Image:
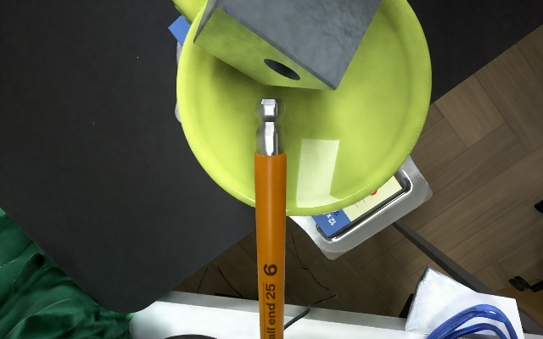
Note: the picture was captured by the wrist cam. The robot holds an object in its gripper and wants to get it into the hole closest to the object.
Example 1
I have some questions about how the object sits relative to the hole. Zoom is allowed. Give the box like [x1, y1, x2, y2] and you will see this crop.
[130, 30, 320, 220]
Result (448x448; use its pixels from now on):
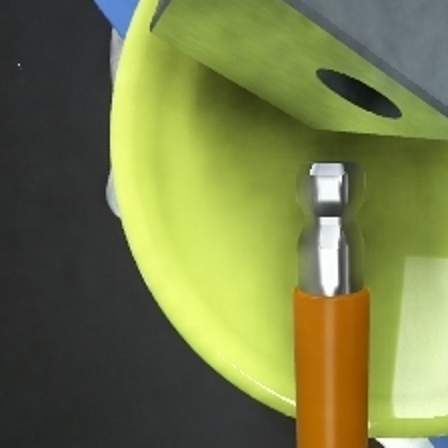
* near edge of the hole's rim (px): (364, 83)
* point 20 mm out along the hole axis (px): (264, 302)
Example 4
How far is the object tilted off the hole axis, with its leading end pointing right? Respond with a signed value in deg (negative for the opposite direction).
-25.9
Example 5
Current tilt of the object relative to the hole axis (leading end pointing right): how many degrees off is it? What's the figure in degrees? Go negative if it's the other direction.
-25.9
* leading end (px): (330, 161)
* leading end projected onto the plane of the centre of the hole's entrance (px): (359, 96)
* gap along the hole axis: 6 mm
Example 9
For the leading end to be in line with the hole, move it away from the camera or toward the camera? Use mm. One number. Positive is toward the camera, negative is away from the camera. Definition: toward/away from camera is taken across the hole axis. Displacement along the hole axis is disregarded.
1
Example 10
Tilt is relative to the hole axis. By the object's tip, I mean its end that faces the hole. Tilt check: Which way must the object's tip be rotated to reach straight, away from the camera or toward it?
The tip must be rotated 6.7° away from the camera.
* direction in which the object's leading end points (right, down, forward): [0.00, -0.94, -0.33]
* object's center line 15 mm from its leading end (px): (330, 320)
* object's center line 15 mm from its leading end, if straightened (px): (261, 310)
